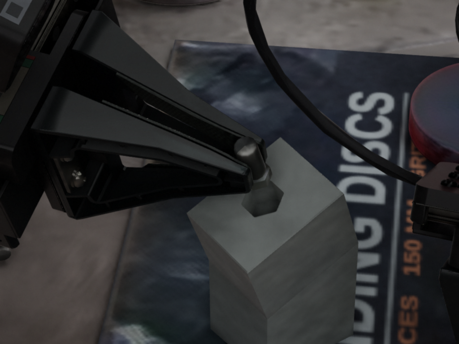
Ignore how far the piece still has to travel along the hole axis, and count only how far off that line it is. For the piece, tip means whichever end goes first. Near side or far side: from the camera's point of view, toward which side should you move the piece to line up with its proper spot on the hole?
Far side

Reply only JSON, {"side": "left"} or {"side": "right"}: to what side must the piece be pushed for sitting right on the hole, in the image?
{"side": "left"}

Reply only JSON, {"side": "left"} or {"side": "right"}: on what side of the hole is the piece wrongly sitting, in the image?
{"side": "right"}
